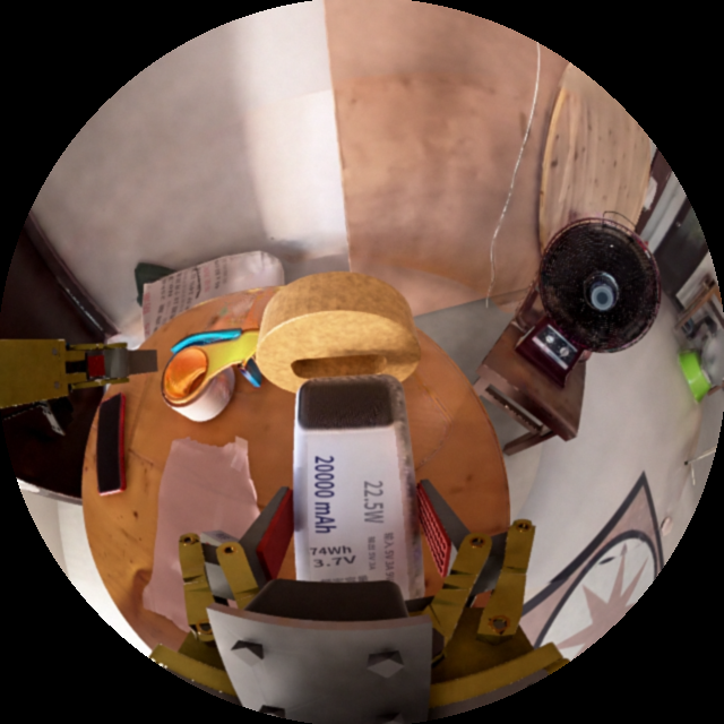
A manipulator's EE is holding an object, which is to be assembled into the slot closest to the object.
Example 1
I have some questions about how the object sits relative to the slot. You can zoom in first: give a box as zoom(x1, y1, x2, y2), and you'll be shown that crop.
zoom(190, 260, 530, 600)
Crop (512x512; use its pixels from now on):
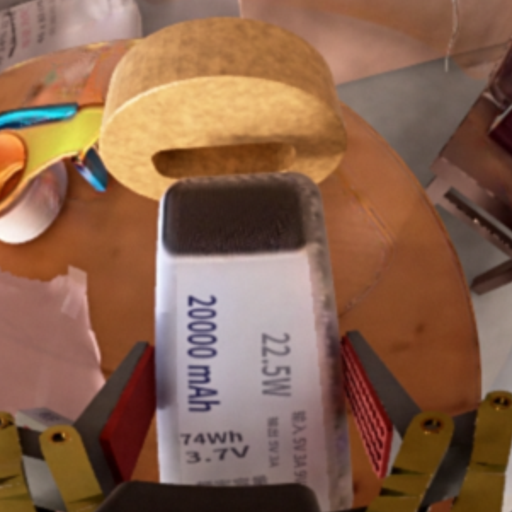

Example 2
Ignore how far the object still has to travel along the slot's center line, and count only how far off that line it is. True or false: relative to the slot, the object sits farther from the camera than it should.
False

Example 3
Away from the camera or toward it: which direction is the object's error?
Toward the camera.

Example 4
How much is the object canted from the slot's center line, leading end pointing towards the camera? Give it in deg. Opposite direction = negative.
-1

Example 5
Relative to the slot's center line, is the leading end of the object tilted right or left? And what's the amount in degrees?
1 degree right

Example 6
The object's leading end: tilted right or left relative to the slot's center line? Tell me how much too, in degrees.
1 degree right

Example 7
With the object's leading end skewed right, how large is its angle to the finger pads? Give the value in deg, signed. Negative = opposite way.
0

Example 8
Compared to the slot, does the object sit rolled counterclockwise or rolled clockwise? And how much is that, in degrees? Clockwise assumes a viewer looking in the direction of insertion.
0 degrees
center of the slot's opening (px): (223, 161)
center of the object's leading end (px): (240, 183)
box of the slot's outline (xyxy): [152, 141, 295, 179]
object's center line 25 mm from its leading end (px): (242, 234)
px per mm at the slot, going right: 2.0
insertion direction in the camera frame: [-0.07, -0.86, 0.51]
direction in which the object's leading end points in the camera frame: [-0.06, -0.85, 0.52]
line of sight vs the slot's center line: 60 degrees
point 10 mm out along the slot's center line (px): (224, 179)
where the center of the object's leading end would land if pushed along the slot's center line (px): (238, 150)
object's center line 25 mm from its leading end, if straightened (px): (242, 235)
